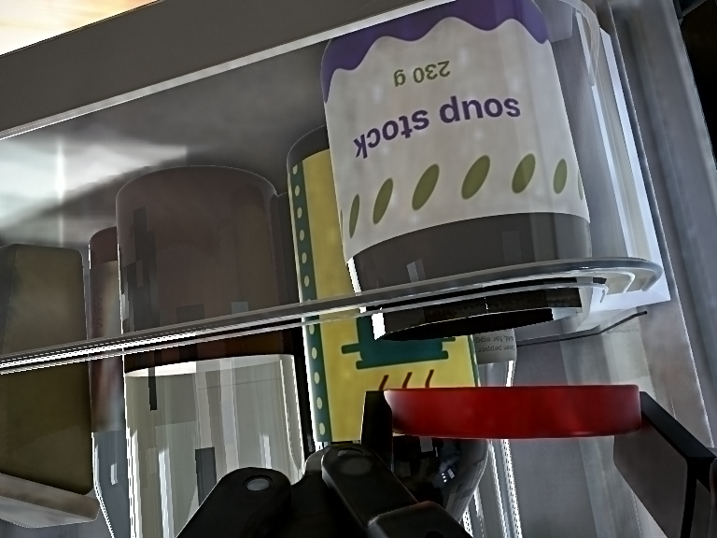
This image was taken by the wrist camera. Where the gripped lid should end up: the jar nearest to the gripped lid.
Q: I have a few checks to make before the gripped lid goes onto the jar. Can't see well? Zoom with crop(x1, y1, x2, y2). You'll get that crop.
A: crop(277, 98, 717, 538)
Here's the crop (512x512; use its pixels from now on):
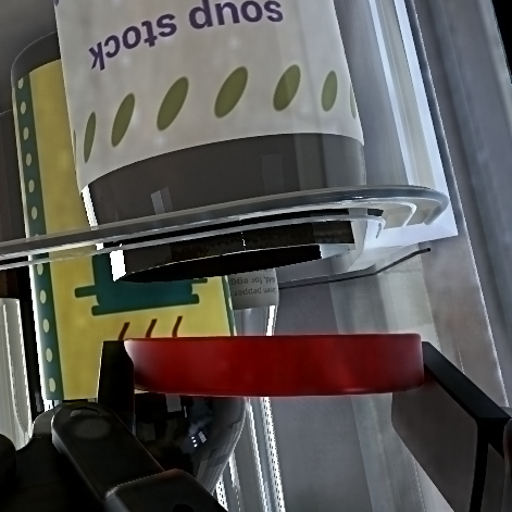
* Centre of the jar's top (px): (233, 266)
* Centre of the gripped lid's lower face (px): (265, 335)
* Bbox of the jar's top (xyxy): [115, 245, 356, 283]
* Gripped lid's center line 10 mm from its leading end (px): (268, 381)
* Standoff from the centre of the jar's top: 16.8 mm
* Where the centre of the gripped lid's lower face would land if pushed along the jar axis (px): (253, 262)
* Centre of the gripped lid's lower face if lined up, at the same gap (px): (244, 337)
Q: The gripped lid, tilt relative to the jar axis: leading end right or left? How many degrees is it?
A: 5.3° right
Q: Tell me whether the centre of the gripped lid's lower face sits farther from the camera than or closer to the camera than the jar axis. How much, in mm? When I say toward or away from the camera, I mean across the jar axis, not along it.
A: Unclear from this view: somewhere between 8.0 mm closer and 4.0 mm farther. A closer look or another angle would help.
